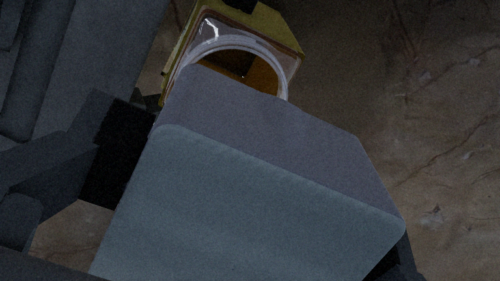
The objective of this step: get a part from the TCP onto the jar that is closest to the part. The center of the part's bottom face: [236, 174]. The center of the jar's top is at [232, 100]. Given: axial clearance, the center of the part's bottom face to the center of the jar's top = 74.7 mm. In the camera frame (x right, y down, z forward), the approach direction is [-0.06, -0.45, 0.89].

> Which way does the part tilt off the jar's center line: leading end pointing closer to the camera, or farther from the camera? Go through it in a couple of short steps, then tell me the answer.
Leading end at [236, 174]
30 mm back along its center line: [233, 253]
If it were straight, that would be at [240, 244]
The difference has a component of 9.1 px farther from the camera
At about 3.57 px/mm, that's 9.1 / 3.57 = 2.5 mm
Its rear end leans asin(2.5 / 30) = 5° that way, so its leading end points closer to the camera
=> Closer
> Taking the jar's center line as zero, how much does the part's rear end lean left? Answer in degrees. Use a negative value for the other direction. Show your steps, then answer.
Leading end at [236, 174]
30 mm back along its center line: [233, 253]
If it were straight, that would be at [240, 244]
The difference has a component of 7.8 px left
At about 4.54 px/mm, that's 7.8 / 4.54 = 1.7 mm
Its rear end leans asin(1.7 / 30) = 3° that way, so its leading end points right
=> +3
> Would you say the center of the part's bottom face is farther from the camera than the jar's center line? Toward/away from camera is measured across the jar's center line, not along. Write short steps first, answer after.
Leading end at [236, 174], jar at [232, 100]
Gap along the axis ≈ 74.7 mm
Pushed straight on, it lands at [230, 84]
Its miss has a component of 16.2 px closer to the camera
Scale that way ≈ 2.19 px/mm
Offset = 16.2 / 2.19 = 7.4 mm
=> No
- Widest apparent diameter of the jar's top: 111 px
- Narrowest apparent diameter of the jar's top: 103 px
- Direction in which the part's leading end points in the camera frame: [0.00, -0.52, 0.85]
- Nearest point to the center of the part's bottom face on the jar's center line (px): [238, 196]
